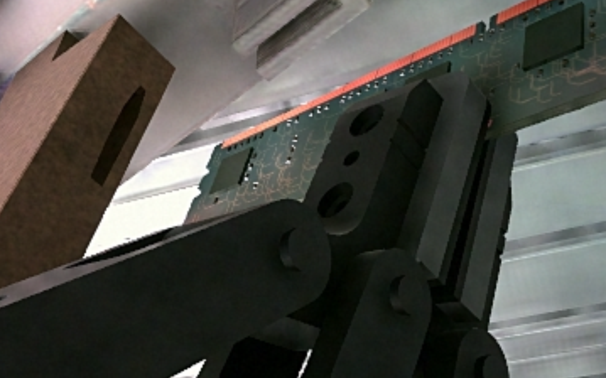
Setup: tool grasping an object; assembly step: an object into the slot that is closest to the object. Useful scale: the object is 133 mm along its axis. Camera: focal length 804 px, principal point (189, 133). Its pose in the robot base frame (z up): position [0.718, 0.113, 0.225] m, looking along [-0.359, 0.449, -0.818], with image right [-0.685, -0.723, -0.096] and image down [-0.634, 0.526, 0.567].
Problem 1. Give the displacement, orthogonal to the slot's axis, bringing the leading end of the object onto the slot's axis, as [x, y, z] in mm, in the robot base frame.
[19.1, -2.6, -8.7]
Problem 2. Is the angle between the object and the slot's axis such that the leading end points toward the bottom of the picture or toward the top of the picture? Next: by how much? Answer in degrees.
Up, 1°
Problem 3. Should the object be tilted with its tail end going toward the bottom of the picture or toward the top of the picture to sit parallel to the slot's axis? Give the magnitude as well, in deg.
Up, 1°
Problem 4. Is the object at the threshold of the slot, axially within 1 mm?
No
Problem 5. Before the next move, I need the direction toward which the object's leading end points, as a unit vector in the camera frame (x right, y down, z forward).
[-0.65, 0.33, 0.68]
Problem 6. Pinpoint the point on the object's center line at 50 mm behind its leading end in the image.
(374, 121)
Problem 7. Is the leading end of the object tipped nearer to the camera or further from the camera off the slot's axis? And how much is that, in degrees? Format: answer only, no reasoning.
Further, 1°
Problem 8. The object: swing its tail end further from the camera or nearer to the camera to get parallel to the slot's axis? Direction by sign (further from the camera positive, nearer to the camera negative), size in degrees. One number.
1
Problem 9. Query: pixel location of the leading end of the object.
(197, 194)
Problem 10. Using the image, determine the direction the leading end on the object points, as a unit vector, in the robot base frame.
[0.00, 0.95, -0.31]
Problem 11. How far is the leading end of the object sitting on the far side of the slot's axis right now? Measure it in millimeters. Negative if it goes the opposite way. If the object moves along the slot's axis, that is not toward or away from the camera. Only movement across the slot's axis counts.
2
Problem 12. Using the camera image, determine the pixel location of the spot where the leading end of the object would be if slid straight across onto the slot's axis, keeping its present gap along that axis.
(151, 114)
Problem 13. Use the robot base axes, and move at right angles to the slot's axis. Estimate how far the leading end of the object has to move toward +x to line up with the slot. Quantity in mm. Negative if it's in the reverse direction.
19
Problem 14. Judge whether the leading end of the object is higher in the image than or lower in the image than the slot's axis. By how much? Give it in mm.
Lower, 21 mm
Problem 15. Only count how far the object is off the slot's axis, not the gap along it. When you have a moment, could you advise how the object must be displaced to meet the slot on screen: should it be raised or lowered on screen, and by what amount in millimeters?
Raised, 21 mm
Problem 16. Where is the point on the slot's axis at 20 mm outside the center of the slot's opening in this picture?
(175, 100)
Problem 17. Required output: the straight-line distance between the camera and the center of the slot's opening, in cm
19.2 cm
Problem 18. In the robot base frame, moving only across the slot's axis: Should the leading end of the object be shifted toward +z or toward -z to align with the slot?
-z
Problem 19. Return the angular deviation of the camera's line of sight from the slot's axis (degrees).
44°
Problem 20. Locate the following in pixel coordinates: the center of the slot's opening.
(120, 131)
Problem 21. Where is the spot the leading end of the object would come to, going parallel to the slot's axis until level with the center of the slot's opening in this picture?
(164, 209)
